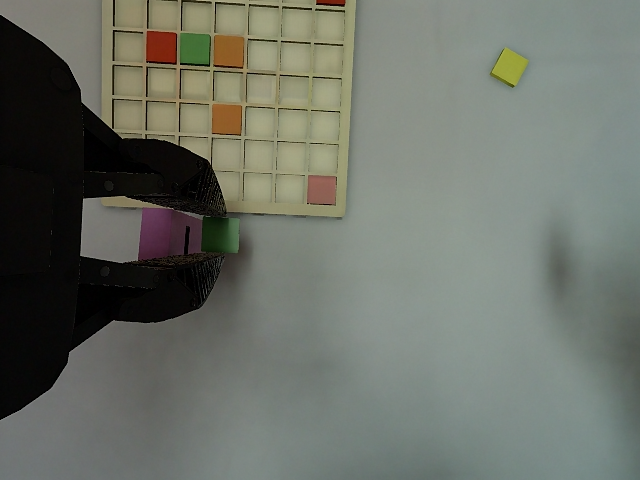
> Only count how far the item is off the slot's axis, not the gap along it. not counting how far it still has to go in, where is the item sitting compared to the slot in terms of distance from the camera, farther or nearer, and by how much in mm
nearer, 5 mm
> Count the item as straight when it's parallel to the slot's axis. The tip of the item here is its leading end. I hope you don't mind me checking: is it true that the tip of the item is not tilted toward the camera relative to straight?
No
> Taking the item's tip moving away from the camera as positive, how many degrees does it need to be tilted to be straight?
8°
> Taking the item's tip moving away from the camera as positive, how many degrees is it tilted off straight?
-8°
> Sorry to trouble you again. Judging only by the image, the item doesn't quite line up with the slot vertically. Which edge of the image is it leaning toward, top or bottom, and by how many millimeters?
Top, 10 mm
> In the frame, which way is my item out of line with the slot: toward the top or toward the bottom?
top
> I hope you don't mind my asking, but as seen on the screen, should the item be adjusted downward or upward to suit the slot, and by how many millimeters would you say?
Downward, 10 mm
